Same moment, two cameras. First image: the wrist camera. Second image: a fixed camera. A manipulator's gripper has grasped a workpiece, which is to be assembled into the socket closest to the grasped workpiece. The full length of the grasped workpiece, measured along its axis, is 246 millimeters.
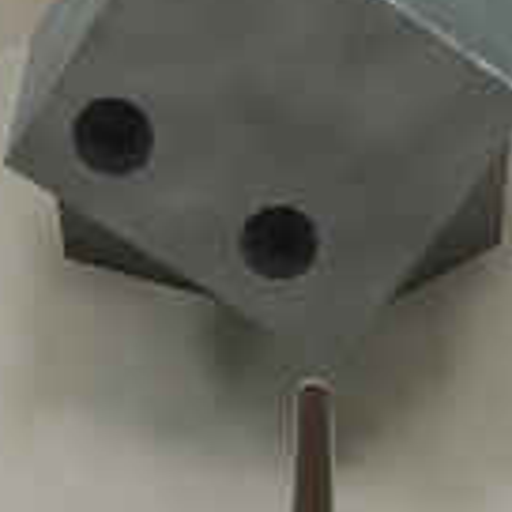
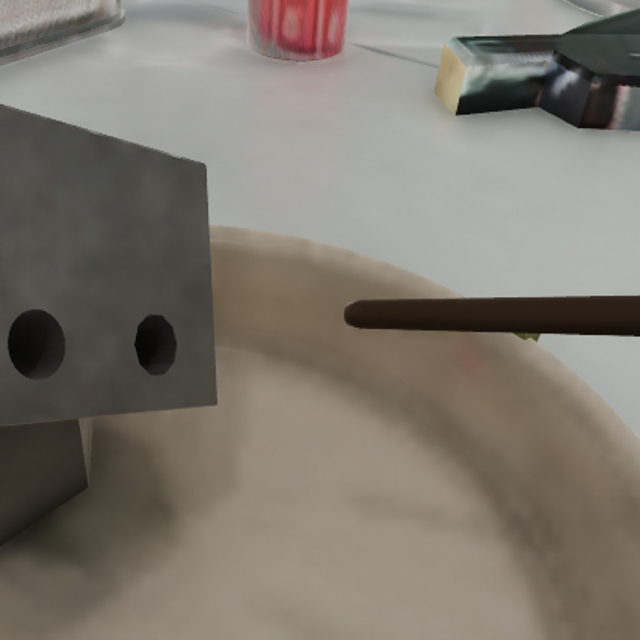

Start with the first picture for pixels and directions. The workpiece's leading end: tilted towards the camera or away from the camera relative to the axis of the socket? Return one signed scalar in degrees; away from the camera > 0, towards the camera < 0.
-7
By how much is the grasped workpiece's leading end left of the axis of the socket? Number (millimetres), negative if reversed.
-5
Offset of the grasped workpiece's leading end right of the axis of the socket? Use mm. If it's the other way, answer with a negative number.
5
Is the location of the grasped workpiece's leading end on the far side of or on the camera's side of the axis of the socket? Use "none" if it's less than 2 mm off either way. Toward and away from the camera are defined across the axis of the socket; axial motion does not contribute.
none
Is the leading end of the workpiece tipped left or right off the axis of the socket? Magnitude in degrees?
Left, 1 deg
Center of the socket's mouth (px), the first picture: (279,243)
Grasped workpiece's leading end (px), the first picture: (313,390)
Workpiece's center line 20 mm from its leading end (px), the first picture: (313,507)
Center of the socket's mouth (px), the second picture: (156,344)
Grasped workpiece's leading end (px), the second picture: (348,314)
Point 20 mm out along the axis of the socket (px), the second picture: (259,335)
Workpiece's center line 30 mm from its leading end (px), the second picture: (573,315)
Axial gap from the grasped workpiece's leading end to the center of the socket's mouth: 32 mm
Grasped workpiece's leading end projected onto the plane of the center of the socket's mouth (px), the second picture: (173,331)
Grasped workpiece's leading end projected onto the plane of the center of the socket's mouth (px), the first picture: (318,247)
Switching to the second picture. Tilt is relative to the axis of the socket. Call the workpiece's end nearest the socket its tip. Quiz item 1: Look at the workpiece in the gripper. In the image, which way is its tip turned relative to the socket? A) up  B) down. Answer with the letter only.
A
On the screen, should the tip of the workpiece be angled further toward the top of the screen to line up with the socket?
No
